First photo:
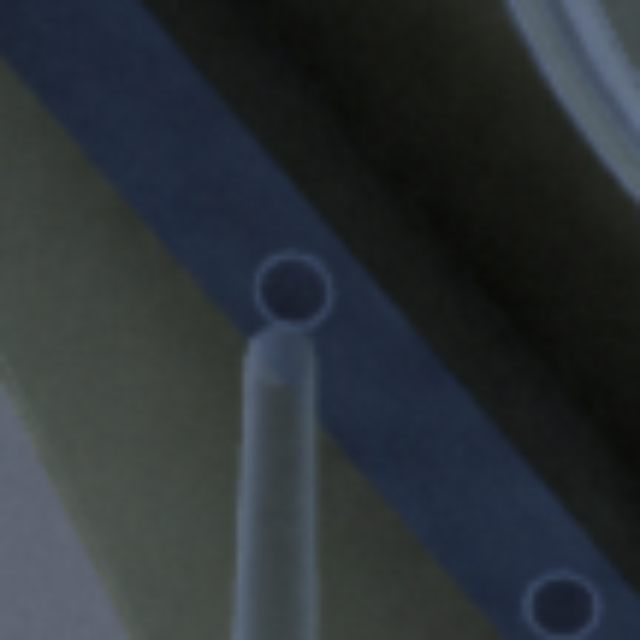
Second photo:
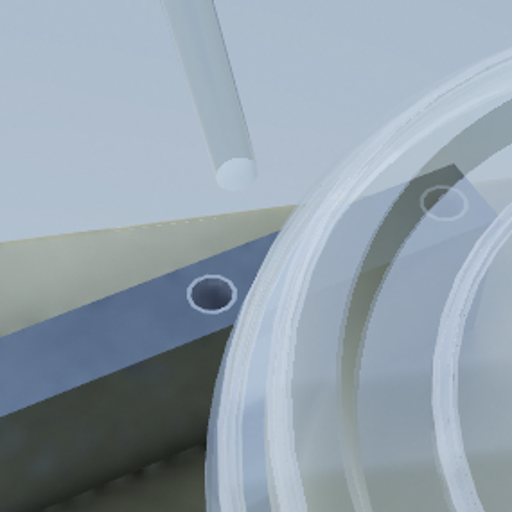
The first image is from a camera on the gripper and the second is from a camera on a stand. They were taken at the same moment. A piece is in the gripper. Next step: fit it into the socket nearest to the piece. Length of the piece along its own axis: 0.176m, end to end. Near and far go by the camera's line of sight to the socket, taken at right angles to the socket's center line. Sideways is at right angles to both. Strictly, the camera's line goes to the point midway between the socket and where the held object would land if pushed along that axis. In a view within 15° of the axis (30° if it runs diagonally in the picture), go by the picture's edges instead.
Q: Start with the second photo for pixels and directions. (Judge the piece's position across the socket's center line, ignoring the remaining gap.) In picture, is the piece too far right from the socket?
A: Yes
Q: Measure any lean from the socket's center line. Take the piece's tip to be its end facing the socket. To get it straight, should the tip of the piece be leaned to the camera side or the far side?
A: Lean it 5° to the camera side.
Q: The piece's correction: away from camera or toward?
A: Away from the camera.
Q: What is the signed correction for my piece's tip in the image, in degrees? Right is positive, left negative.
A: -11°
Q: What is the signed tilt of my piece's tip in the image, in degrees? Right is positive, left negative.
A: 11°
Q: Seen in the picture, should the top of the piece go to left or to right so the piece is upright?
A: right
